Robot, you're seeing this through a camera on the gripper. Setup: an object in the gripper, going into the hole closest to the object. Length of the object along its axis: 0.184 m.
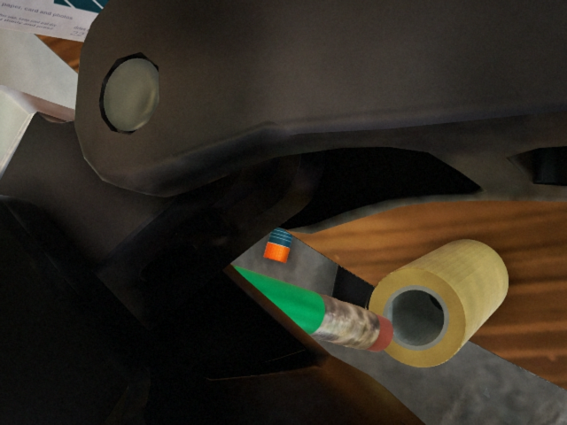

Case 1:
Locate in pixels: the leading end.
(380, 334)
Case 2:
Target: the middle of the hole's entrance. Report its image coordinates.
(415, 318)
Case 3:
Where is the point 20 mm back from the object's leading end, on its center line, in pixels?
(324, 319)
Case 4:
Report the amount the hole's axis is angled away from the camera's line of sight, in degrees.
23
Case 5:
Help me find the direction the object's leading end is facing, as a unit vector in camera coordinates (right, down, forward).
[0.68, 0.28, 0.67]
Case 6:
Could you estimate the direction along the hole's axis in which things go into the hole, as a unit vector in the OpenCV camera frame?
[0.48, -0.10, 0.87]
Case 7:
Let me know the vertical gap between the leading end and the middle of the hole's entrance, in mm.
22.8
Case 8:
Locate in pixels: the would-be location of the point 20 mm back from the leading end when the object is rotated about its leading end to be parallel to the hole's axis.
(344, 359)
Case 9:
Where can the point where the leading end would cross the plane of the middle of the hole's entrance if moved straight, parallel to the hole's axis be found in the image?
(411, 311)
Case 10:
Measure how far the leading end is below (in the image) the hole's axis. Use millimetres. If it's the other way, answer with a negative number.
-1.5
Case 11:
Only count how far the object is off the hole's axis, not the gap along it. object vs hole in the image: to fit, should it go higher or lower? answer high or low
low
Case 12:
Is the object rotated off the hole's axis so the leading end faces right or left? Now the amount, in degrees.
17° right
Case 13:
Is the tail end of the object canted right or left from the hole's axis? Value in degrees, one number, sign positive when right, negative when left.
-17
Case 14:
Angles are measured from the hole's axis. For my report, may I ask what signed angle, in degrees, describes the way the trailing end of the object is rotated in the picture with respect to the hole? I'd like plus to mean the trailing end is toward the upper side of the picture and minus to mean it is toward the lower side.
+21°
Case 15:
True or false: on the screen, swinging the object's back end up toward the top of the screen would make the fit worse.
True
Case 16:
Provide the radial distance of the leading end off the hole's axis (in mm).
1.9
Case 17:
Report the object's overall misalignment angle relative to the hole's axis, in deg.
27
